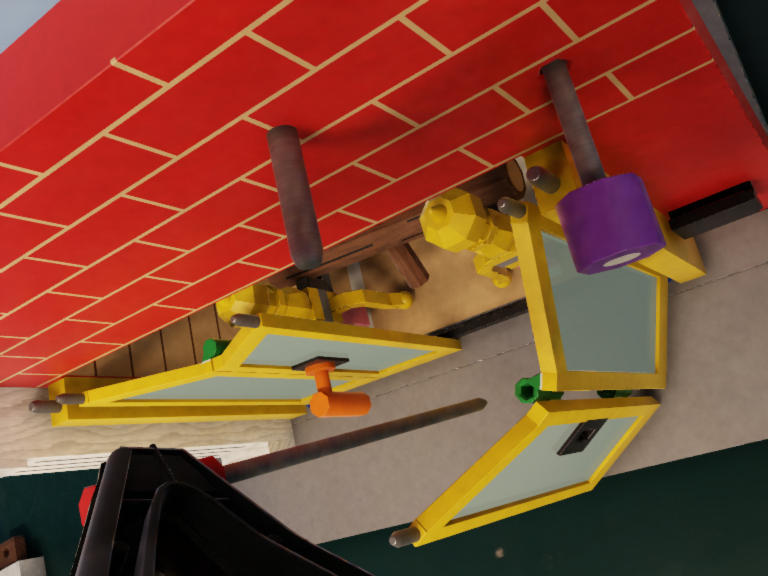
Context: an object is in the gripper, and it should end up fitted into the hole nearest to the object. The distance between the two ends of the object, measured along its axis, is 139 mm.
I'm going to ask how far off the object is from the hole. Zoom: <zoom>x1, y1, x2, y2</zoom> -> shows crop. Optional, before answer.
<zoom>450, 320, 580, 450</zoom>
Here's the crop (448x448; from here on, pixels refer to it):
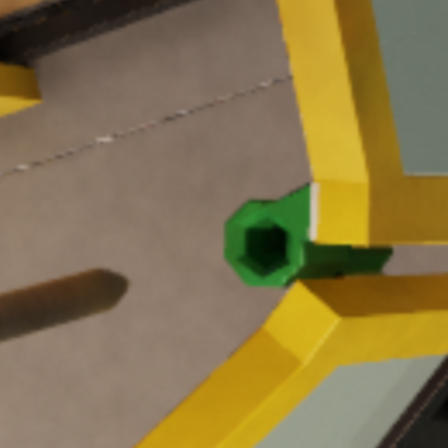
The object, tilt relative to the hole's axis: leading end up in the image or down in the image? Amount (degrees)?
7.6° up
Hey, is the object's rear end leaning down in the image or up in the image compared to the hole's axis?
Down
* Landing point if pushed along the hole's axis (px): (237, 282)
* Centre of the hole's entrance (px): (263, 243)
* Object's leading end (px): (122, 283)
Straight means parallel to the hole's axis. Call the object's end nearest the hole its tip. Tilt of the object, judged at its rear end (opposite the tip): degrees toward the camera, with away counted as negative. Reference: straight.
-2.9°
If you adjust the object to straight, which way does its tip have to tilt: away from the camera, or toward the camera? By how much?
Away from the camera, 2.9 degrees
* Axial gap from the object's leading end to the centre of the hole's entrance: 25.5 mm
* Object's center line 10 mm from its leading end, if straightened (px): (71, 284)
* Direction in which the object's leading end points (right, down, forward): [0.60, -0.02, 0.80]
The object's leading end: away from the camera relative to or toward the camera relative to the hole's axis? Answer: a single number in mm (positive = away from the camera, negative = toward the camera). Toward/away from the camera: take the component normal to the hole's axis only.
2.8
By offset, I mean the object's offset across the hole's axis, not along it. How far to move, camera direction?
2.8 mm toward the camera.
